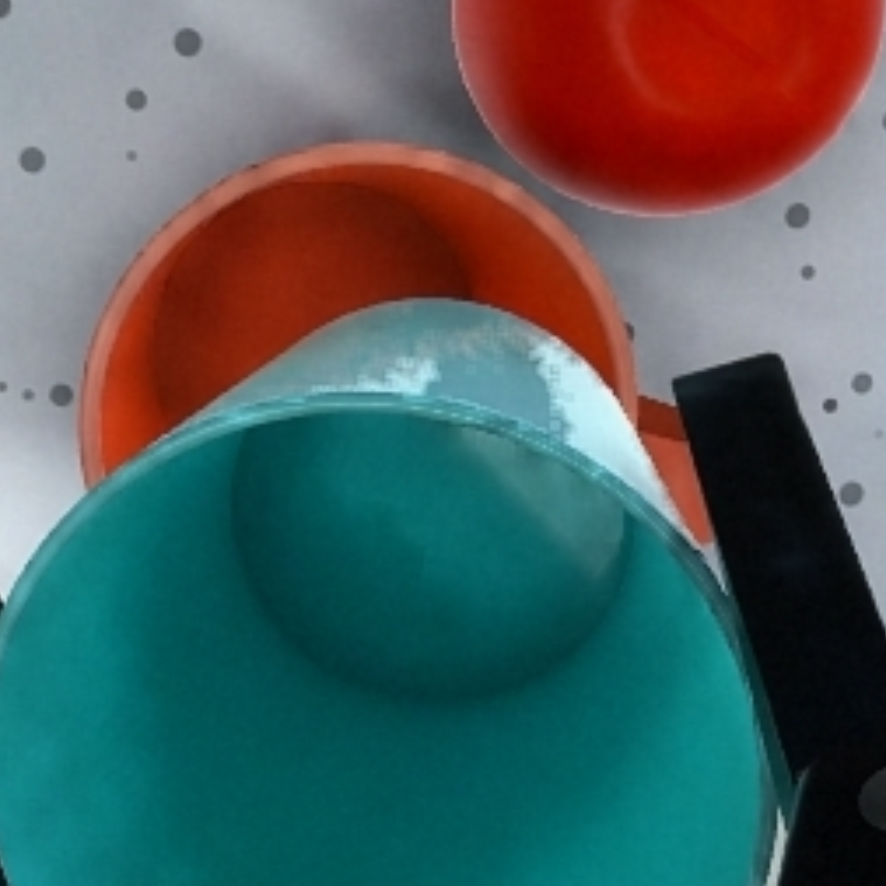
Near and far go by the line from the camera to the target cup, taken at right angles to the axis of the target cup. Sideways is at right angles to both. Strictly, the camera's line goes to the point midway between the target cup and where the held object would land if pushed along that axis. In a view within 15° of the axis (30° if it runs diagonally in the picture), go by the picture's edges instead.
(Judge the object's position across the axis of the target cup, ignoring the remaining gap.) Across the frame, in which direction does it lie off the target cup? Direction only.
right

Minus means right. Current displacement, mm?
-1.9 mm

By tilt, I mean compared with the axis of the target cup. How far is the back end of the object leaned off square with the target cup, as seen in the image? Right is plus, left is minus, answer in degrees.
-11°

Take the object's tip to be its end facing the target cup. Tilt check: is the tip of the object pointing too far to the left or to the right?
right

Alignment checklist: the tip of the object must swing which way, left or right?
left

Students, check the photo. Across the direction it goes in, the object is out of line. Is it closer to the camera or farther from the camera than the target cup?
Closer

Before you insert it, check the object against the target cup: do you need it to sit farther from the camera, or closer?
Farther

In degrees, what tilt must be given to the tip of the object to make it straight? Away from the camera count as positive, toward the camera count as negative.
-8°

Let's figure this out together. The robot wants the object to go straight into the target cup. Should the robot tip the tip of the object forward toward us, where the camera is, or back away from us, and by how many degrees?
Forward toward us, 8 degrees.
